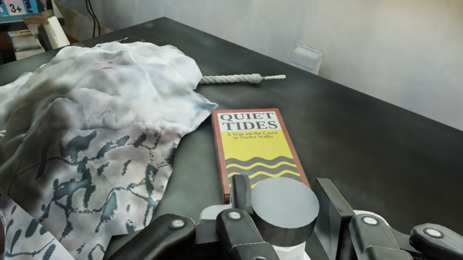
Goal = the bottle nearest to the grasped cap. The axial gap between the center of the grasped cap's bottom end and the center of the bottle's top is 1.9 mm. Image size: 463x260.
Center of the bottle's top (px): [279, 228]
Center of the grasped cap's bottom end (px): [280, 219]
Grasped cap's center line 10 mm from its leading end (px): [283, 203]
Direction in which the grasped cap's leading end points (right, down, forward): [-0.06, 0.81, 0.58]
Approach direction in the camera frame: [-0.07, 0.80, 0.59]
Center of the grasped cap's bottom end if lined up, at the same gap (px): [280, 225]
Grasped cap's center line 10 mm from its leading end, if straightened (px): [284, 203]
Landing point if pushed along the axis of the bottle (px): [280, 221]

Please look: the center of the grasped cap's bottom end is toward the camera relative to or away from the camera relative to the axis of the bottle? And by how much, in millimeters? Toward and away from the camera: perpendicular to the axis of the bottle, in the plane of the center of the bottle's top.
3.5 mm away

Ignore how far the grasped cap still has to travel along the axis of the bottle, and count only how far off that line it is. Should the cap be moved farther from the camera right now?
No

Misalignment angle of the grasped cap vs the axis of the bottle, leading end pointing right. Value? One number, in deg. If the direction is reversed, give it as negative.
1
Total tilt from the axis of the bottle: 1 degree
